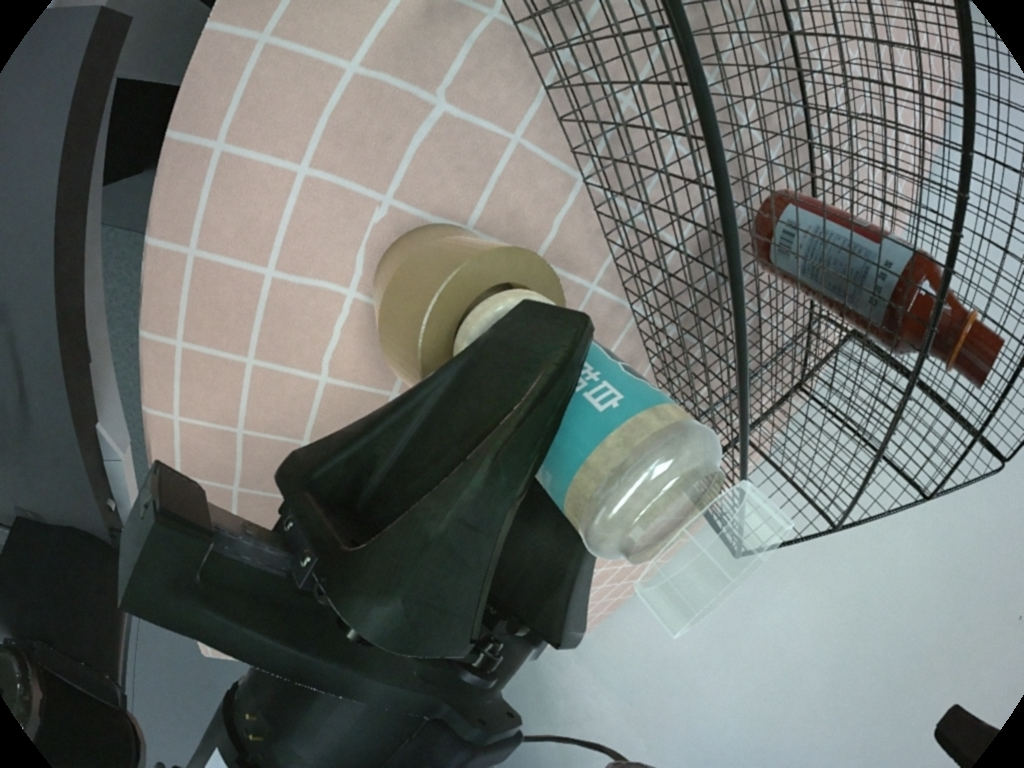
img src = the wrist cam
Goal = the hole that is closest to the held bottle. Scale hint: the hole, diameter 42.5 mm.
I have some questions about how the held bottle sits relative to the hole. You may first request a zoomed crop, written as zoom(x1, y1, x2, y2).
zoom(330, 150, 910, 730)
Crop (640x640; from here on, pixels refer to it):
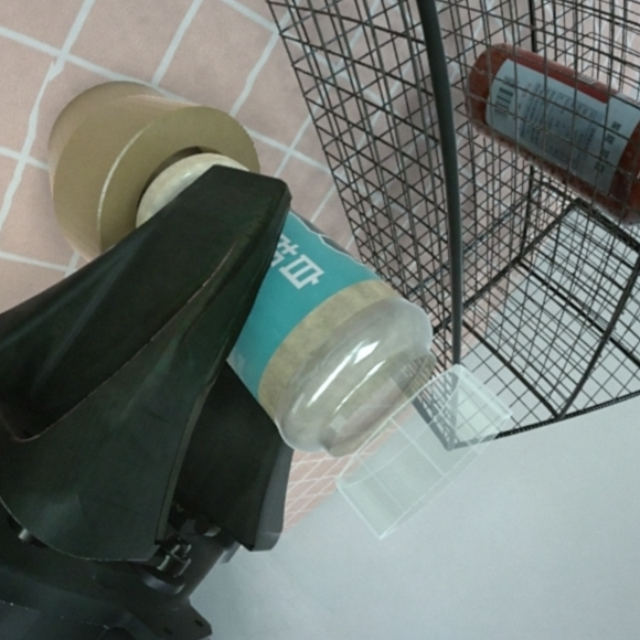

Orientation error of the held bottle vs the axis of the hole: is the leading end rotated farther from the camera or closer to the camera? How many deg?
5° farther

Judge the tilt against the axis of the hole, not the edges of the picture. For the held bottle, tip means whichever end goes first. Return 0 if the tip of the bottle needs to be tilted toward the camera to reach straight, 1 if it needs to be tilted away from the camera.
0

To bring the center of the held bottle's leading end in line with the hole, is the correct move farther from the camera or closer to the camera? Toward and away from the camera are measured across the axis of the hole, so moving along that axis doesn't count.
farther

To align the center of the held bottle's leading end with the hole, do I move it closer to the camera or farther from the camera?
farther

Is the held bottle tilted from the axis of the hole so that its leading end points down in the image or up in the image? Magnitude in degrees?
13° up

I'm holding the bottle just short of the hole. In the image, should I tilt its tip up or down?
Down

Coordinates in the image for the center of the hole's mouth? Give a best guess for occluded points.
(190, 210)

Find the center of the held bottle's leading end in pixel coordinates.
(193, 210)

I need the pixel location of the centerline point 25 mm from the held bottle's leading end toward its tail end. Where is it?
(238, 256)

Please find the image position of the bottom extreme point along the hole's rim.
(162, 268)

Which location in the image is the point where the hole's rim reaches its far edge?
(229, 228)

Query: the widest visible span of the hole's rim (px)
130

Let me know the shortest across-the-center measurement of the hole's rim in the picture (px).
95

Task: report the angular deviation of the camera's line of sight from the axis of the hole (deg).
44

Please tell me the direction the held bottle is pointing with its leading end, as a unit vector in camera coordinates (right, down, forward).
[-0.47, -0.54, 0.70]

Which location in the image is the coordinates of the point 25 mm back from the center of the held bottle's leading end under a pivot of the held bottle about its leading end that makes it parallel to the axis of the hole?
(254, 240)

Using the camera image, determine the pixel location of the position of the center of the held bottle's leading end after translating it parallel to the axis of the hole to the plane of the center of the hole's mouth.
(171, 200)
